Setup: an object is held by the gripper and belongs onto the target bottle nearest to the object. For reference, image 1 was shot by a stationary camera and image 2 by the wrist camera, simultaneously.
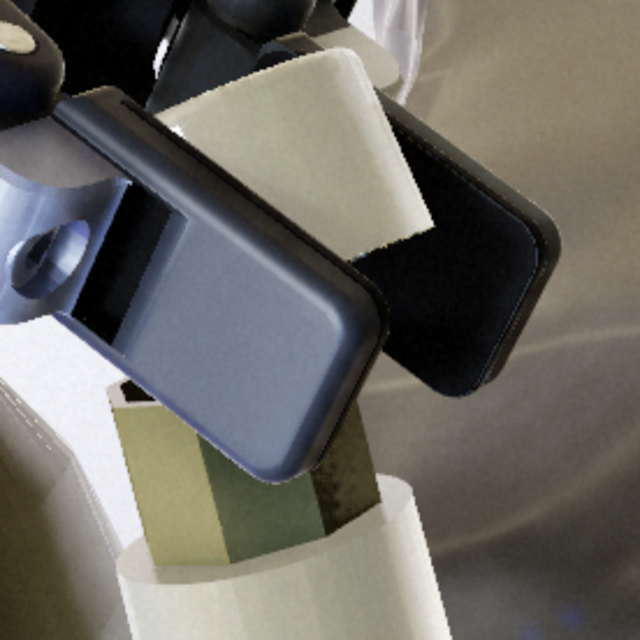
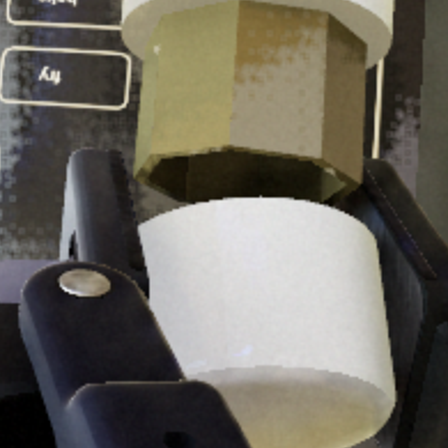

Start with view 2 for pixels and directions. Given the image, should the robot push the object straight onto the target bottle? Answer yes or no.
No. Swing the object's tail end 8° left and 13° away from the camera, pivoting on its leading end. Shift the object 9.4 mm towards the camera. Then slide it straight on.
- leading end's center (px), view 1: [291, 285]
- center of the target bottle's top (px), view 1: [222, 366]
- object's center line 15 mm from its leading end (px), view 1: [232, 146]
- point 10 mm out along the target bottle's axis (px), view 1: [198, 271]
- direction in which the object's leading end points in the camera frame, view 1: [0.39, 0.92, 0.00]
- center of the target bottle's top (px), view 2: [244, 181]
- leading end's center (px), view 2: [241, 262]
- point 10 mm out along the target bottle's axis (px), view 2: [238, 267]
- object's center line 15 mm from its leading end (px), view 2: [252, 381]
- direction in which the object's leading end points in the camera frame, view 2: [0.04, -0.85, 0.52]
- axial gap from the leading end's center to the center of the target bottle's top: 7.1 mm
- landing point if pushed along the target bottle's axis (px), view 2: [245, 204]
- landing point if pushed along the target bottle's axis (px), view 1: [308, 353]

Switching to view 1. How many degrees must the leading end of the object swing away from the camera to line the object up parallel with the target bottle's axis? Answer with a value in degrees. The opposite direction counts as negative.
13

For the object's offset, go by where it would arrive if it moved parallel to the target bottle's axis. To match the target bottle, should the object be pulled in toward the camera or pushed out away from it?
Pushed out

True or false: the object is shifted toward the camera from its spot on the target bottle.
True
